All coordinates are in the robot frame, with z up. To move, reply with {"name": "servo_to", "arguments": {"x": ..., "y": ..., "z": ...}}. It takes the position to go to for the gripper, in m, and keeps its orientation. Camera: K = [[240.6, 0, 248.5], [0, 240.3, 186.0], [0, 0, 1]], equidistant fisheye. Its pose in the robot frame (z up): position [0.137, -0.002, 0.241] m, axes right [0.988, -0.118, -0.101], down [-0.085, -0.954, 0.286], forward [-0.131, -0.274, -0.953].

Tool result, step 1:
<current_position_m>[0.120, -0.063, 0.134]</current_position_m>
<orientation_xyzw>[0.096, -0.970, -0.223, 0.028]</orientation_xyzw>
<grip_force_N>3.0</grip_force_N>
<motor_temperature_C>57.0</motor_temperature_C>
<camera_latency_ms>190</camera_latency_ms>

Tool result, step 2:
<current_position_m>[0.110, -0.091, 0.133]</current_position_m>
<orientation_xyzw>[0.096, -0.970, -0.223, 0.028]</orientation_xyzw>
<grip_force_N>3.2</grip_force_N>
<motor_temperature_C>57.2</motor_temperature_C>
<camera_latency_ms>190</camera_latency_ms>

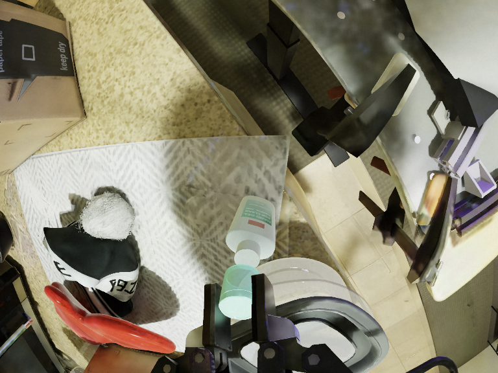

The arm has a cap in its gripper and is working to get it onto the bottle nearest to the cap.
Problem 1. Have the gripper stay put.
{"name": "servo_to", "arguments": {"x": 0.110, "y": -0.091, "z": 0.133}}
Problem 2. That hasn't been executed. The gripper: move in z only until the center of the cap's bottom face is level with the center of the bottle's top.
{"name": "servo_to", "arguments": {"x": 0.110, "y": -0.091, "z": 0.114}}
